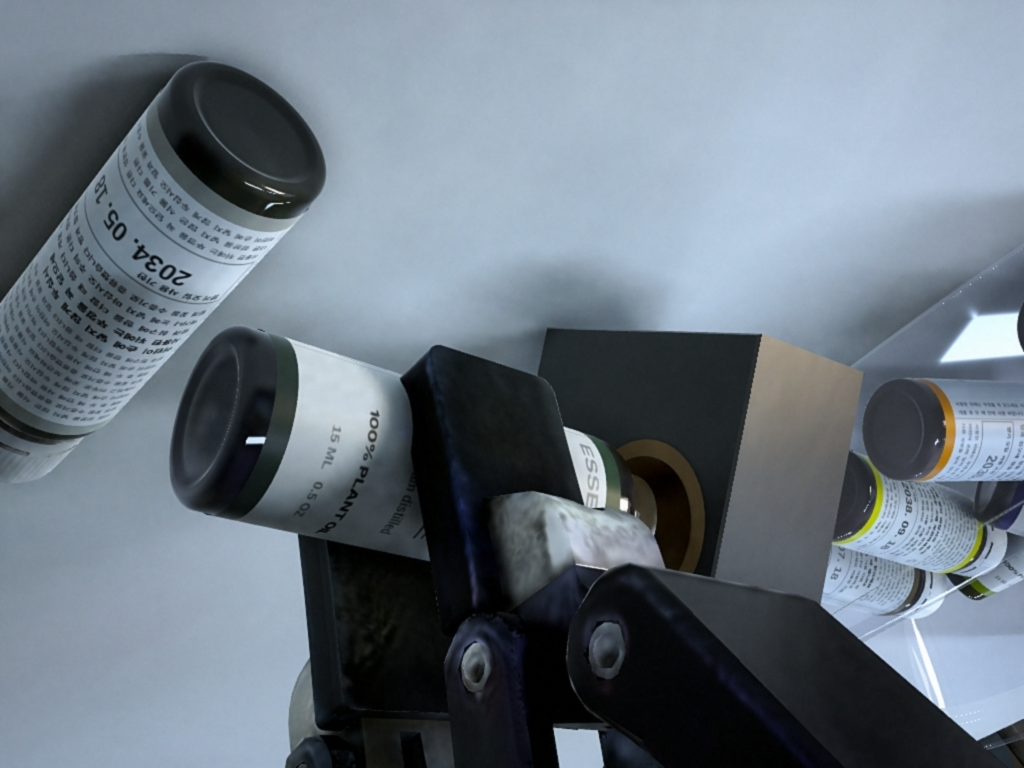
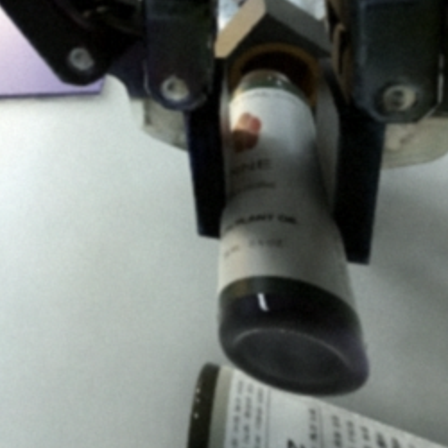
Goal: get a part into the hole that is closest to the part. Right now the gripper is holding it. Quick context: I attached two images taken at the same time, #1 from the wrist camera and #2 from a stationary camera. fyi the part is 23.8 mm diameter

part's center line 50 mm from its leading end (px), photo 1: (347, 450)

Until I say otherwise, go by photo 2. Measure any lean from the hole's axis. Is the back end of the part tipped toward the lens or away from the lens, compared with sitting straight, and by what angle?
Away from the lens, 4°

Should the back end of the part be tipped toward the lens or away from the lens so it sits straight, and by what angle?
Toward the lens, 4°
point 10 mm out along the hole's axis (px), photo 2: (278, 100)
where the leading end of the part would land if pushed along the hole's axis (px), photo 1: (654, 529)

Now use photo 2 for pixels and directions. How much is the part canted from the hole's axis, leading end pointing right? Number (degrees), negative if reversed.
1

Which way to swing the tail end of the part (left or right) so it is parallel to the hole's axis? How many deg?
right, 1°
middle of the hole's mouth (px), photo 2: (275, 82)
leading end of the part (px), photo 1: (620, 523)
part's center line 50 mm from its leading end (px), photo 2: (279, 242)

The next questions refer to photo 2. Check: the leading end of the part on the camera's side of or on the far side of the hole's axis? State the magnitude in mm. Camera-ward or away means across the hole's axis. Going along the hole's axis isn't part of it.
camera's side, 2.6 mm

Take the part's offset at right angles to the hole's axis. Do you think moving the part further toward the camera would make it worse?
Yes
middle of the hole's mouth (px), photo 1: (635, 528)
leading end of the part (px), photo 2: (265, 89)
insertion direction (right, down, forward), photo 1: [0.78, 0.21, 0.59]
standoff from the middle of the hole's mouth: 7.6 mm
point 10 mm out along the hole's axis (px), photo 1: (591, 520)
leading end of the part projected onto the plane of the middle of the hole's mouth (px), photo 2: (263, 76)

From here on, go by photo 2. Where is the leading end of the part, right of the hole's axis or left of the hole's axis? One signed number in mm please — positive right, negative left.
-3.5

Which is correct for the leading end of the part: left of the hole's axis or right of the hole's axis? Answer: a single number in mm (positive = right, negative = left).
-3.5

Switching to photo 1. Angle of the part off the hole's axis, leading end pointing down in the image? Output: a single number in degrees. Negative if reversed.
3

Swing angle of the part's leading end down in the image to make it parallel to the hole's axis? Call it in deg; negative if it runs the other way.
-3
